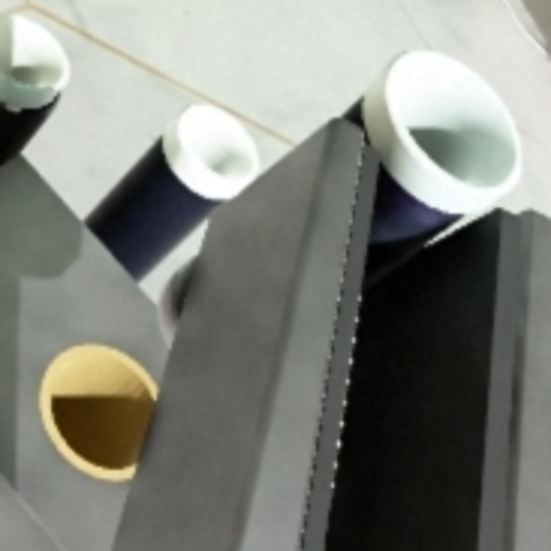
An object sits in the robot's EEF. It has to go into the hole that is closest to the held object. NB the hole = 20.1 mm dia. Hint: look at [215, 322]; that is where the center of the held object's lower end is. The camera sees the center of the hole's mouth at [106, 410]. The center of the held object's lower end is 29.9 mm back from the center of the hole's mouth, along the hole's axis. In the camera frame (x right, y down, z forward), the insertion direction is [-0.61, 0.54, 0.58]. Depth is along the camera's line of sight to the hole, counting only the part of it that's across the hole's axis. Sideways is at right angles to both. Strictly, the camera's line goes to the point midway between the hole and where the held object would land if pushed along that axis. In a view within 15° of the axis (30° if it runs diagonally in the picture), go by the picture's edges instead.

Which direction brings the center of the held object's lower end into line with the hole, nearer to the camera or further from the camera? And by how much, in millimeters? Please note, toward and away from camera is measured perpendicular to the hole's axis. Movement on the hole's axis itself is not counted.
nearer, 1.7 mm

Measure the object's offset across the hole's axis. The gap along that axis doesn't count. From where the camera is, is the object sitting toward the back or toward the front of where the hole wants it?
back

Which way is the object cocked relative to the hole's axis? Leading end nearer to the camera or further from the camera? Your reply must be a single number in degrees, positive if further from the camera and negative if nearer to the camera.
8.8

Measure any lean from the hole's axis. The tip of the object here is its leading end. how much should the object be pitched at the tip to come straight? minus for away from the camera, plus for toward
+8.8°
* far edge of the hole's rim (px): [143, 380]
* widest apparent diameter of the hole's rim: 123 px
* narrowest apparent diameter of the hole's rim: 99 px
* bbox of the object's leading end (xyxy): [155, 264, 271, 384]
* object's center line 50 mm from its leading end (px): [417, 152]
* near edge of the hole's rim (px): [65, 443]
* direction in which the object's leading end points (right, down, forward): [-0.52, 0.50, 0.70]
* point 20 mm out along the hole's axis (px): [172, 356]
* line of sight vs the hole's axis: 38.8°
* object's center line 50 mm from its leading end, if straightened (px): [448, 133]
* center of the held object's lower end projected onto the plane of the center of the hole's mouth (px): [112, 405]
